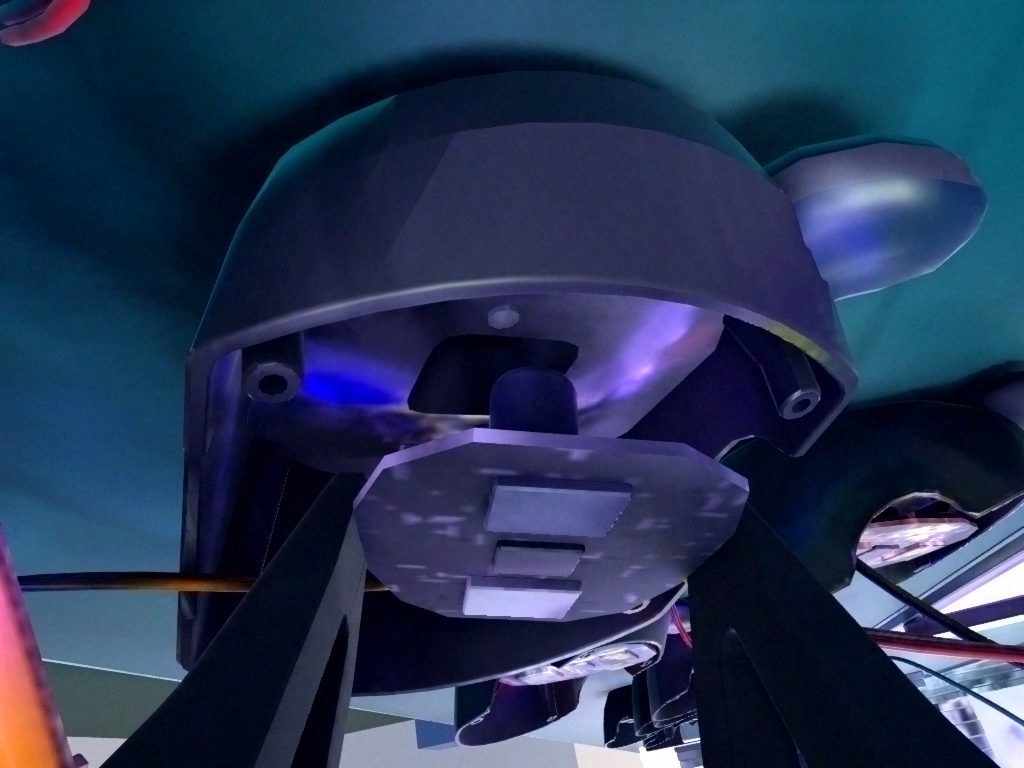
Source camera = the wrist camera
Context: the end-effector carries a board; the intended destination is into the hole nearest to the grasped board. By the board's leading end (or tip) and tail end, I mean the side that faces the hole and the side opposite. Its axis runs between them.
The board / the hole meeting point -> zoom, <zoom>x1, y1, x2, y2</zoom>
<zoom>290, 260, 780, 750</zoom>
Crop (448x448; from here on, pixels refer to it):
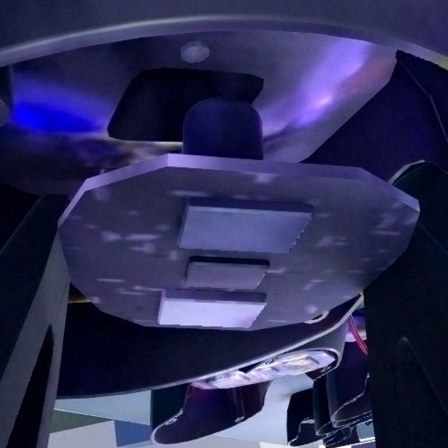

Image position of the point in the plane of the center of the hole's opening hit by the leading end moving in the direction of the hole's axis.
x=220, y=103

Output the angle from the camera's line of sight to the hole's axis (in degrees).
60 degrees

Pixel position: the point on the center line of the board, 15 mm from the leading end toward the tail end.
x=222, y=205

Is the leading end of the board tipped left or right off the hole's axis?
Right

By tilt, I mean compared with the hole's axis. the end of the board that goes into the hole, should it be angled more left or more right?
left

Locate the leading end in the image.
x=222, y=114

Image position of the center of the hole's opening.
x=183, y=108

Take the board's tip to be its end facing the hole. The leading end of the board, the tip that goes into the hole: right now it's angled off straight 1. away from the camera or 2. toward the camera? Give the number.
1

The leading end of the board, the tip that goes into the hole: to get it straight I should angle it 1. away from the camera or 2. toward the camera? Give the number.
2

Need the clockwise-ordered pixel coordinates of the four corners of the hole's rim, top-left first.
x=137, y=64, x=274, y=75, x=219, y=143, x=99, y=140

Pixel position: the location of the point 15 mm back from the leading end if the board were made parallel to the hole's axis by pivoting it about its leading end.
x=242, y=205

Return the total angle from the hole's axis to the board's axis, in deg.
11 degrees
